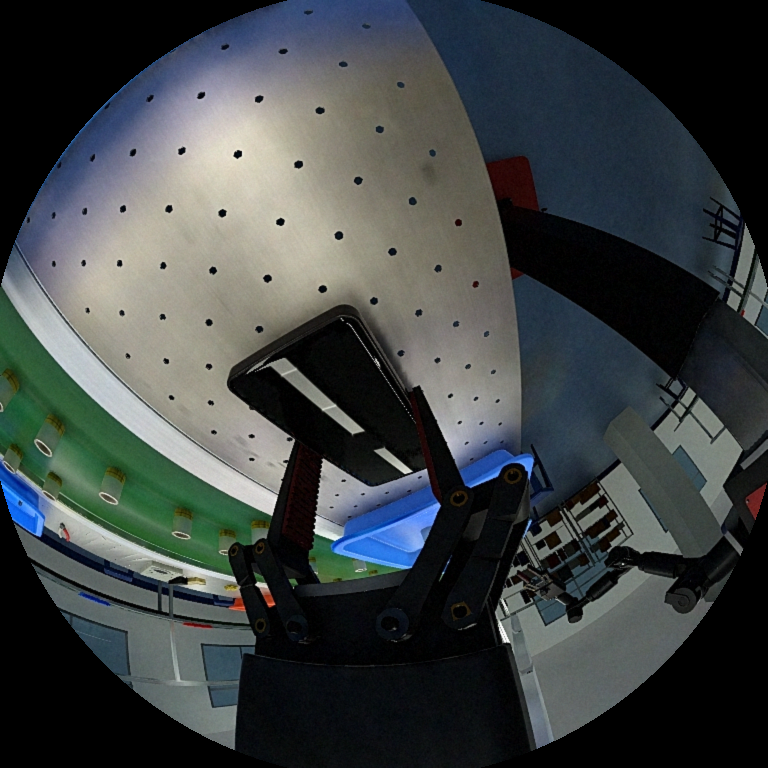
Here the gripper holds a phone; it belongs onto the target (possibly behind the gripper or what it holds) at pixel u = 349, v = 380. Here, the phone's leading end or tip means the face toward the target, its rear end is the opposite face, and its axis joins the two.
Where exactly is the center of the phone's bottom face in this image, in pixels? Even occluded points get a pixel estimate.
(362, 423)
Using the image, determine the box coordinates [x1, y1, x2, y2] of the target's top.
[31, 15, 521, 519]
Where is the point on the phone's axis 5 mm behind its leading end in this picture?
(364, 430)
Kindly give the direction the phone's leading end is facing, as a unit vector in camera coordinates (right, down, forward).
[-0.19, -0.72, 0.66]
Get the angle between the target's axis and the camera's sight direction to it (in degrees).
40
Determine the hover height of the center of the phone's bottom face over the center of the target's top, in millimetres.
18.4
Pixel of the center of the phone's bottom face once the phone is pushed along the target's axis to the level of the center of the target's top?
(357, 404)
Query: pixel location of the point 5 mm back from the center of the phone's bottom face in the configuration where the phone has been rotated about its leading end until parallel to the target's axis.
(364, 429)
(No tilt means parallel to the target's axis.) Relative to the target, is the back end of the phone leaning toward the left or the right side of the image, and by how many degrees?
Toward the left side, 6 degrees
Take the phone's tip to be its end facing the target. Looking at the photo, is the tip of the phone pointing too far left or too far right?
It's pointing too far right.
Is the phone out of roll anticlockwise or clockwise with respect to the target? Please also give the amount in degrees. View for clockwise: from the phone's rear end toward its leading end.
1° anticlockwise
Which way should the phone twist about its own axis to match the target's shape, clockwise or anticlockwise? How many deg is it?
1° clockwise
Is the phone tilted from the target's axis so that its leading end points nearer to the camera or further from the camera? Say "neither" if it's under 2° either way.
Nearer
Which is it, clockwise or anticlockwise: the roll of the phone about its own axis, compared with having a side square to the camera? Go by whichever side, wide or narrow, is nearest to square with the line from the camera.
Anticlockwise
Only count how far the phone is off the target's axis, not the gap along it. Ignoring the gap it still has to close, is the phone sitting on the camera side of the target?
No
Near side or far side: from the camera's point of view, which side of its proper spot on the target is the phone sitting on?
Far side
